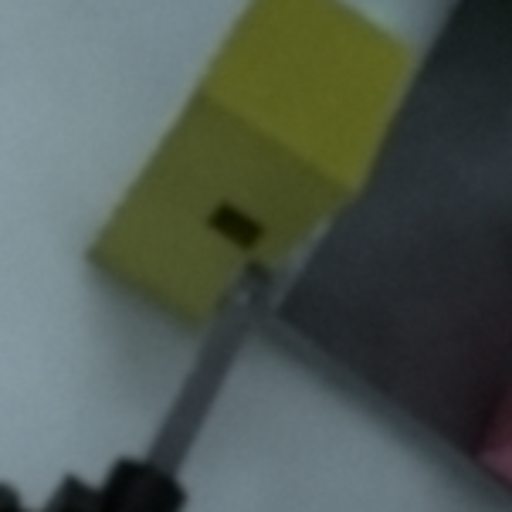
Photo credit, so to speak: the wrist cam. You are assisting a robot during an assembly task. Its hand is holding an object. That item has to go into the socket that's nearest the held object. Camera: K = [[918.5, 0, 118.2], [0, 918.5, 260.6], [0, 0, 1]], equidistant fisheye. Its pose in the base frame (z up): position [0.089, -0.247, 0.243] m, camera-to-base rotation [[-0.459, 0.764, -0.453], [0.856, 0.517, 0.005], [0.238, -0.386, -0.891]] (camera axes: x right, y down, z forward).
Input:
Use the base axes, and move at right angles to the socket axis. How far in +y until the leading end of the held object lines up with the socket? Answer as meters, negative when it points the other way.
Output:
-0.0085

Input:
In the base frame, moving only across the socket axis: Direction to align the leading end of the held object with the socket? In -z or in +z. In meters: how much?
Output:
-z, 0.0016 m

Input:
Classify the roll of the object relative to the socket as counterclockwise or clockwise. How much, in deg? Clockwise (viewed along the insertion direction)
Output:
Hard to tell from this view: probably between 20 degrees clockwise and 25 degrees counterclockwise. I'd look again from closer, or from another side.

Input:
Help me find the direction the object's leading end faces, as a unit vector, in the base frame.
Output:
[-1.00, 0.00, -0.03]

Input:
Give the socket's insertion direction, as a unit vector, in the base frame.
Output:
[-1.00, 0.00, 0.00]

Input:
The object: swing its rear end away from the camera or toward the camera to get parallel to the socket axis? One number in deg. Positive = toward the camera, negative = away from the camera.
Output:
-2

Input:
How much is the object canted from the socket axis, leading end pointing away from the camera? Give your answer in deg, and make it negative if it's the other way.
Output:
+2
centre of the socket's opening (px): x=236, y=227
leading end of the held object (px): x=257, y=266
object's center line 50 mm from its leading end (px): x=166, y=448
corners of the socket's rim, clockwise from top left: x=223, y=200, x=272, y=231, x=249, y=252, x=203, y=223
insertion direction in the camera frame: [0.46, -0.76, 0.45]
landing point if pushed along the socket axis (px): x=269, y=243
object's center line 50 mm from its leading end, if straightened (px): x=163, y=449
